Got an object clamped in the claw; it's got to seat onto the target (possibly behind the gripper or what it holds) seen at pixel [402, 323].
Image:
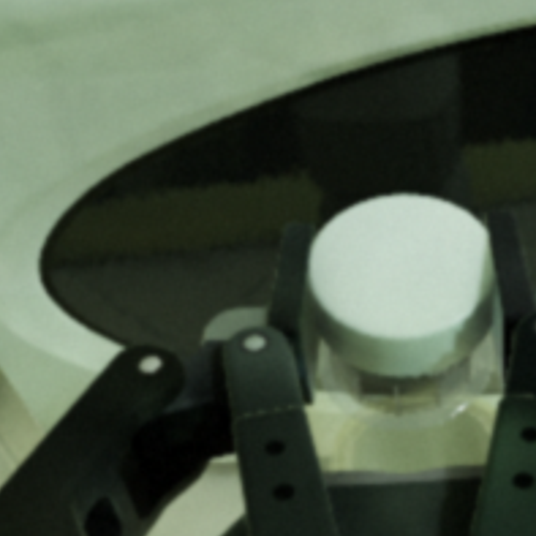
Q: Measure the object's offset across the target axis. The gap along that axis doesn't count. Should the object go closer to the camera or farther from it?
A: Closer
